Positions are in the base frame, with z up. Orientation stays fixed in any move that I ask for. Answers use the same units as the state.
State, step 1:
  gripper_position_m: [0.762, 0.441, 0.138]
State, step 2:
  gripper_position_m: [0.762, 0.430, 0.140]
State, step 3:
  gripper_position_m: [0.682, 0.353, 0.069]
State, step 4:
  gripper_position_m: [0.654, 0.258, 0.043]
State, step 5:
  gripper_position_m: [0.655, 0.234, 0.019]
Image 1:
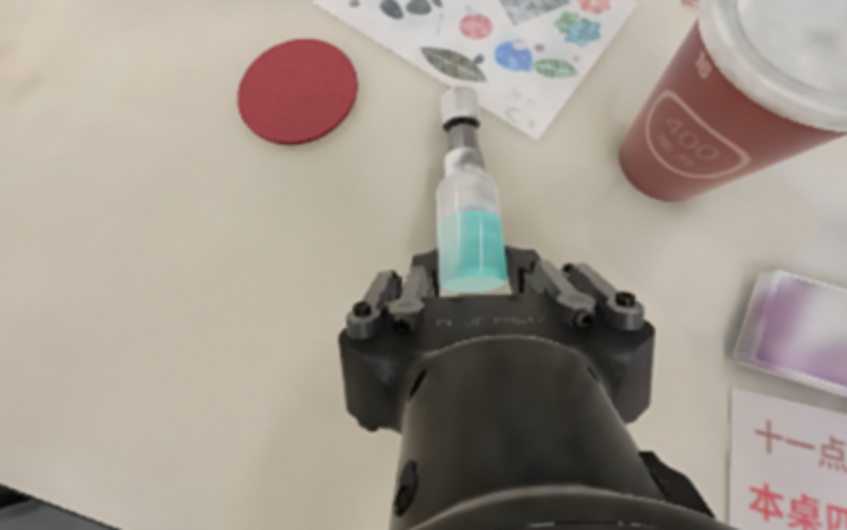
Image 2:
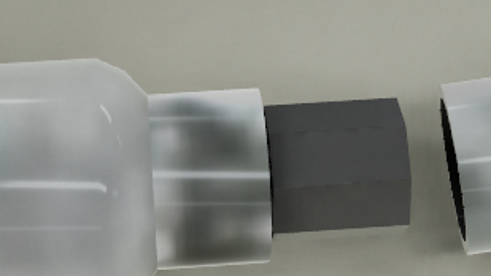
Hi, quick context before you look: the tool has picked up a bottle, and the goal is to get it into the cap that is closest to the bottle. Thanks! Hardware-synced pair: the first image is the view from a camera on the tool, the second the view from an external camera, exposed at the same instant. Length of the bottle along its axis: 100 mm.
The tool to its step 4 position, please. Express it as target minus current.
[-0.001, 0.024, 0.024]
